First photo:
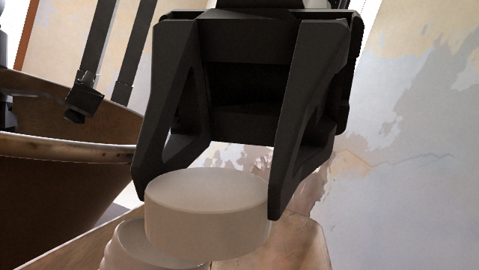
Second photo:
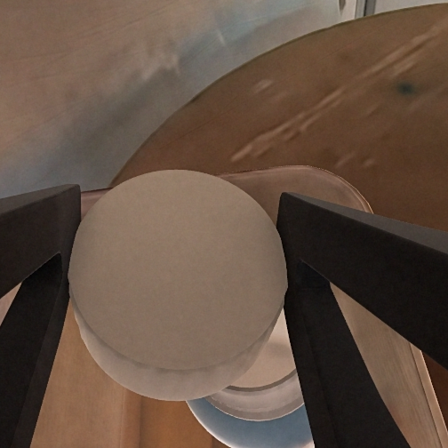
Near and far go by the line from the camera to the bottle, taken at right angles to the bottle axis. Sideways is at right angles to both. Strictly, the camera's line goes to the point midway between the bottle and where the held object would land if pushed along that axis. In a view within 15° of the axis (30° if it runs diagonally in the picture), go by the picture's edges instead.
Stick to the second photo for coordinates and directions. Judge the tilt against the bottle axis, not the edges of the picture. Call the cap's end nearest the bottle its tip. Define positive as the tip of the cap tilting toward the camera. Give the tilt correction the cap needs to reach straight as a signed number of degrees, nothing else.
-2

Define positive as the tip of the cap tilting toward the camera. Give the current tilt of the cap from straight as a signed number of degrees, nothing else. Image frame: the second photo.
2

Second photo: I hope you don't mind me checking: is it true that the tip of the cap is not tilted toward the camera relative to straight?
No

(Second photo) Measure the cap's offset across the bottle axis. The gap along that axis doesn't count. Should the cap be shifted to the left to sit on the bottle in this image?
No

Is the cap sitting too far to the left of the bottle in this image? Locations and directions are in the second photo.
Yes

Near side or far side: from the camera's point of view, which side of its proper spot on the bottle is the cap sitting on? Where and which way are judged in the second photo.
Far side

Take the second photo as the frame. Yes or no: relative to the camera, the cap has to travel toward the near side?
Yes

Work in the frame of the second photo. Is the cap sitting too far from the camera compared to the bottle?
Yes

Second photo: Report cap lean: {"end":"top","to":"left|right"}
{"end":"top","to":"right"}

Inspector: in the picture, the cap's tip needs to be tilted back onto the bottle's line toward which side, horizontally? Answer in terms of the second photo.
Right

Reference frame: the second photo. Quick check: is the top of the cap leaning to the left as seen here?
No.
